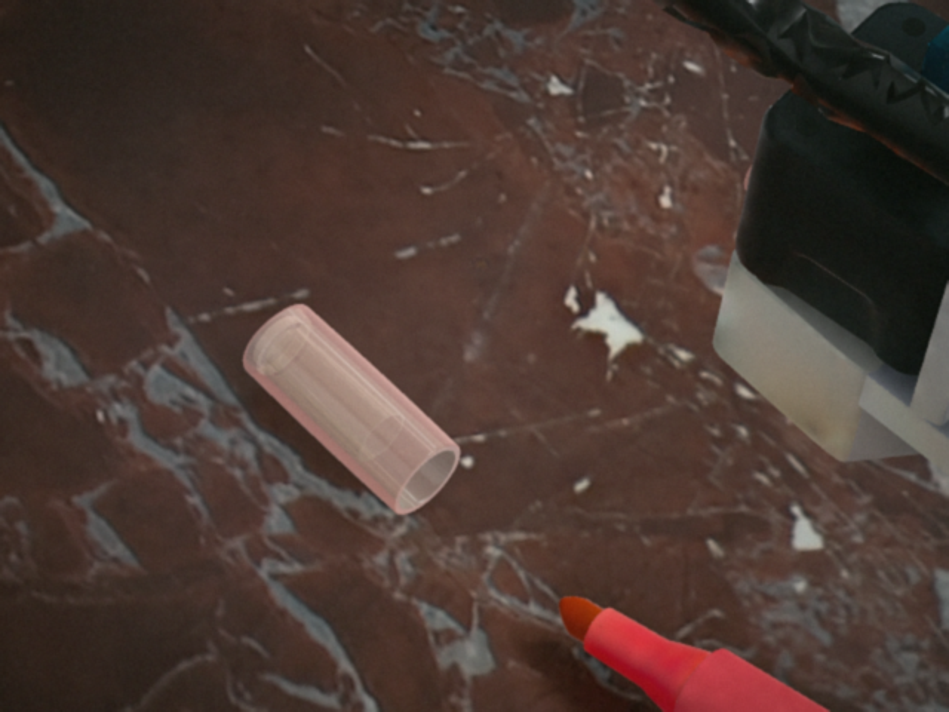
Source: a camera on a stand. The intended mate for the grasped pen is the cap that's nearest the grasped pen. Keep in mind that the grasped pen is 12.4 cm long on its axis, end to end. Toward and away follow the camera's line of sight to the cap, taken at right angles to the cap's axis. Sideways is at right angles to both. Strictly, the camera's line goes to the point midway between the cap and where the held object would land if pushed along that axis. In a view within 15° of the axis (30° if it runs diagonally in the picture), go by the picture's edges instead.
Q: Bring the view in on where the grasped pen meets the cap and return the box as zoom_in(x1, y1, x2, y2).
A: zoom_in(350, 312, 750, 712)
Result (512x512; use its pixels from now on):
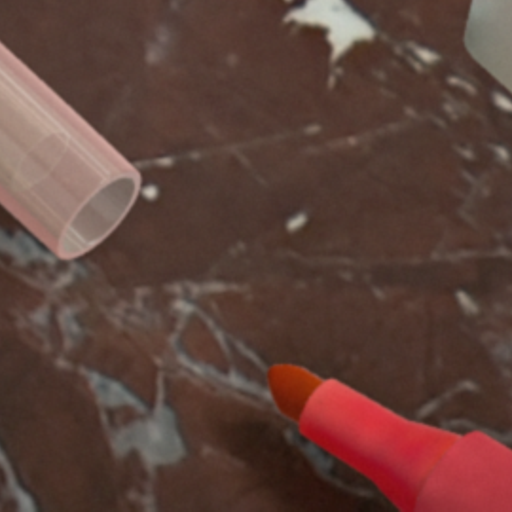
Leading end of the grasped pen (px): [271, 377]
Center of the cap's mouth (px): [99, 215]
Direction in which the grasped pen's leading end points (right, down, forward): [-0.78, -0.45, 0.44]
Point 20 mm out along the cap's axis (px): [212, 320]
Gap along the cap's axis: 30 mm
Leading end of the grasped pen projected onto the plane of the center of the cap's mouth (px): [97, 217]
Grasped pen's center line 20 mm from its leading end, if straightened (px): [389, 487]
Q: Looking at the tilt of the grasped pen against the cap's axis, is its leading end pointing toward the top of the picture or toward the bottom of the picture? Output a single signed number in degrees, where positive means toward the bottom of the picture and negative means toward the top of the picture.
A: 11
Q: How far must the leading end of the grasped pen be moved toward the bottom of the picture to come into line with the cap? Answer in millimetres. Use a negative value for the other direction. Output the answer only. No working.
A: 0
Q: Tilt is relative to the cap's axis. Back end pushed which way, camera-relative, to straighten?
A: Away from the camera.
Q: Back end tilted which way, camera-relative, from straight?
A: Toward the camera.
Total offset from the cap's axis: 0 mm
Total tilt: 12 degrees
